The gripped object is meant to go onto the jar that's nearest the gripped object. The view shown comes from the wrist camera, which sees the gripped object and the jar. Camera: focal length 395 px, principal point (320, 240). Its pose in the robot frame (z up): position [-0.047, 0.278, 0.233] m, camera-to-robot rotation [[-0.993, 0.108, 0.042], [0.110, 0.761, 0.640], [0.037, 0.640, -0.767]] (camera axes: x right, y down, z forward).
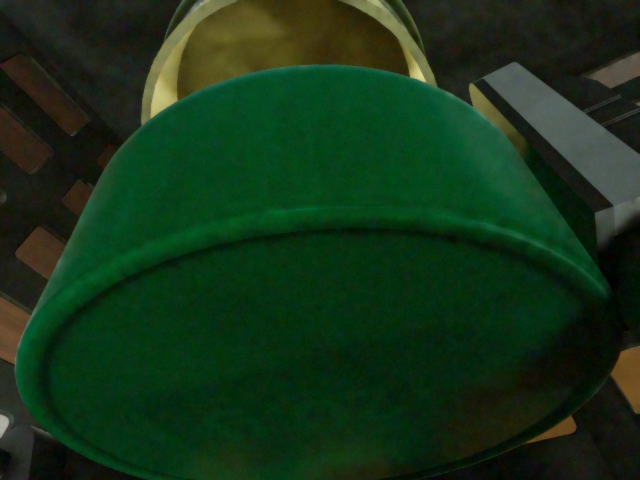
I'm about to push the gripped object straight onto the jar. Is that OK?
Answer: No. Swing the gripped object's back end 4 degrees to the near side, pivoting on its leading end. Move the gripped object 0.4 cm left and 0.7 cm to the near side. Then guide it straight on.
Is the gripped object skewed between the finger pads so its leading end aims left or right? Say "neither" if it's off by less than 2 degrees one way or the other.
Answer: neither
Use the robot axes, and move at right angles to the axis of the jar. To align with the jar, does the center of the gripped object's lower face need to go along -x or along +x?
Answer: +x
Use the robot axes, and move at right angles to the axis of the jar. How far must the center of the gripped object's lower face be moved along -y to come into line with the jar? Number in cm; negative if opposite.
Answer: +0.8
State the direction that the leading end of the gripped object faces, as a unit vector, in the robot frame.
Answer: [0.02, -0.07, -1.00]
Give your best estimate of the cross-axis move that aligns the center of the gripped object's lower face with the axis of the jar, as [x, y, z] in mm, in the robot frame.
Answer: [2.9, -7.6, 0.0]
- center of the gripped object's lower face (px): (317, 278)
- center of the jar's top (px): (295, 153)
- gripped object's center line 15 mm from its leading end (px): (323, 362)
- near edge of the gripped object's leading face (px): (321, 63)
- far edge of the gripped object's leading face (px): (315, 378)
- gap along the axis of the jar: 3.0 cm
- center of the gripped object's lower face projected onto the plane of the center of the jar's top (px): (313, 182)
